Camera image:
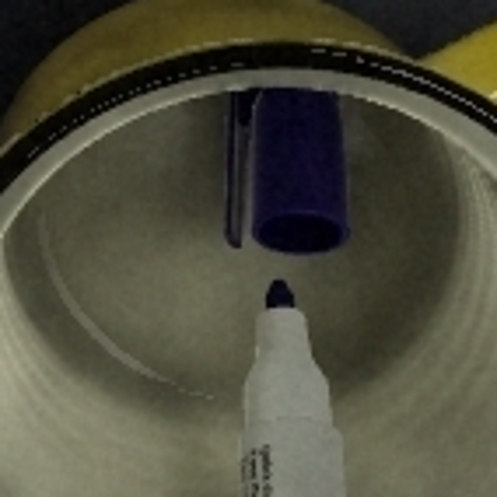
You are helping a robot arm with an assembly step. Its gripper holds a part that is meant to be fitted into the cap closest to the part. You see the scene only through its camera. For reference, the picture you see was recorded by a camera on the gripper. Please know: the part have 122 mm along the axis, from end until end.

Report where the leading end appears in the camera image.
(278, 279)
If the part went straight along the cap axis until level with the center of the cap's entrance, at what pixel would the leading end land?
(277, 224)
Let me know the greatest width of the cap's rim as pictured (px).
84
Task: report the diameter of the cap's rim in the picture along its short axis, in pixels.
39
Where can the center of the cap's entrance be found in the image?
(300, 233)
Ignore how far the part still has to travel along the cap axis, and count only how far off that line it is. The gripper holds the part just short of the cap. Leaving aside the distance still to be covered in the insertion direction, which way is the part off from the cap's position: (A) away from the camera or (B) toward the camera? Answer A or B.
B
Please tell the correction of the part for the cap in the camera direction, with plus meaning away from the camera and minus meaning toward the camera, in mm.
+3.1 mm
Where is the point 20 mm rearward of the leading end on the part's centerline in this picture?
(286, 390)
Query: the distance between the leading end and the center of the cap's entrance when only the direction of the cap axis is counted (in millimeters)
10.1
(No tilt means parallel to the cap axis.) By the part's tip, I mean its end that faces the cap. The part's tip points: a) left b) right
a
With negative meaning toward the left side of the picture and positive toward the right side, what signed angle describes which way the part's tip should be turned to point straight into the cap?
+3°
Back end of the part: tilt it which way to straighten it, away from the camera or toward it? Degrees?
Away from the camera, 7°
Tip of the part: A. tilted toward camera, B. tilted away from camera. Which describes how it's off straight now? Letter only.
B
